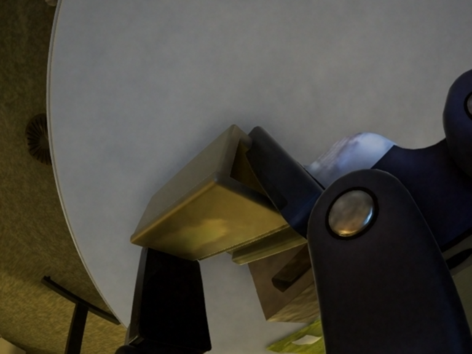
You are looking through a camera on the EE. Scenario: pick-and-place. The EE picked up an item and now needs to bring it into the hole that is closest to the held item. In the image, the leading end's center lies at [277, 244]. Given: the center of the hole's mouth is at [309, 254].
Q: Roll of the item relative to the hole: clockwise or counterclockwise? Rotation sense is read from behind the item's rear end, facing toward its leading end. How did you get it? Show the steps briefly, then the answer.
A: Across its leading end, its midline runs from [277, 254] to [278, 235]
Matched to the hole, that would run from [281, 252] to [275, 237]
So it's rolled about 24° clockwise
Final answer: clockwise
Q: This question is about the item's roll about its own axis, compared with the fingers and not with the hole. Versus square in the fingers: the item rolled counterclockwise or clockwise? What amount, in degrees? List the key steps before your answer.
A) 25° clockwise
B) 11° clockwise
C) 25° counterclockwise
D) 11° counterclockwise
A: Across its leading end, its midline runs from [277, 254] to [278, 235]
Square in the fingers, that would run from [281, 252] to [274, 237]
So it's rolled about 25° clockwise
Final answer: A
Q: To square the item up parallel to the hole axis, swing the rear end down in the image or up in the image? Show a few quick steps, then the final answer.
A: Leading end at [277, 244]
30 mm back along its center line: [212, 199]
If it were straight, that would be at [203, 215]
The difference has a component of 18.4 px up in the image
At about 3.45 px/mm, that's 18.4 / 3.45 = 5.3 mm
Its rear end leans asin(5.3 / 30) = 10° that way, so its leading end points down in the image
Final answer: down
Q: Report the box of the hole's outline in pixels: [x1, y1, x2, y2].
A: [271, 207, 349, 290]
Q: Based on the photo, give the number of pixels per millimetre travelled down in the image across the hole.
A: 2.5
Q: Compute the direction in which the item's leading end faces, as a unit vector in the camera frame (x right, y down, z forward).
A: [0.72, 0.57, 0.39]
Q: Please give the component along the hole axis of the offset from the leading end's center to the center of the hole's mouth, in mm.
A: 17.7
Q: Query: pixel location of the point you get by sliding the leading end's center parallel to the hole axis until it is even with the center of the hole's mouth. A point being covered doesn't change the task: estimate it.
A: [309, 255]
